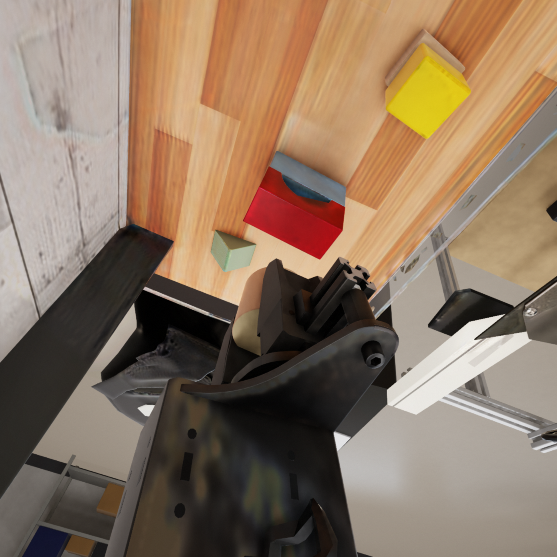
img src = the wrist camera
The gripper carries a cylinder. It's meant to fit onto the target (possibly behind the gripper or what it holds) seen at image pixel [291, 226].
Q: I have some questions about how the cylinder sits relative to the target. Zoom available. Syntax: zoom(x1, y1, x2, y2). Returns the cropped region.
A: zoom(150, 20, 460, 330)
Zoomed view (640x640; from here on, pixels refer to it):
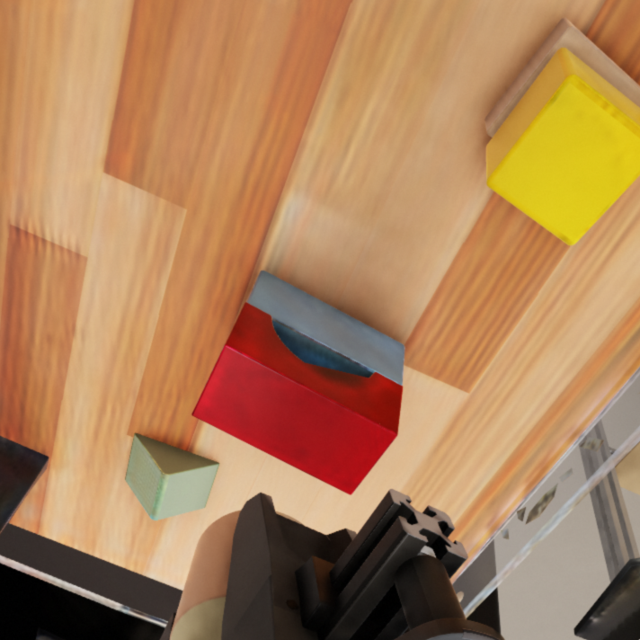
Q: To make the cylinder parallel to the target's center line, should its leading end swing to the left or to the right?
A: Right
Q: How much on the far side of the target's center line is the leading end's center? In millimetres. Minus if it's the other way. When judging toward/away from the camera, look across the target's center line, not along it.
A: -16
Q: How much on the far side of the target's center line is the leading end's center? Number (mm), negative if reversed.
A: -16
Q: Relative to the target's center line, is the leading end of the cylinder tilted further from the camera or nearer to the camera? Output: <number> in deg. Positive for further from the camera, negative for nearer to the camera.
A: 9
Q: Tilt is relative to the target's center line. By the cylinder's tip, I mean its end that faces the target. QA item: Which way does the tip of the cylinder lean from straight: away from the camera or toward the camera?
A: The tip leans 9° away from the camera.
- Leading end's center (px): (260, 561)
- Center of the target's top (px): (292, 426)
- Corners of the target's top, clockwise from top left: (224, 345), (398, 434), (351, 496), (190, 418)
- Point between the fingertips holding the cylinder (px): (247, 583)
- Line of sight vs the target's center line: 36 degrees
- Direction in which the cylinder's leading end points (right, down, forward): [0.10, -0.58, 0.81]
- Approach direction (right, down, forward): [0.18, -0.68, 0.71]
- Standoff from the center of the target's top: 75 mm
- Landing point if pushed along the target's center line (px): (306, 384)
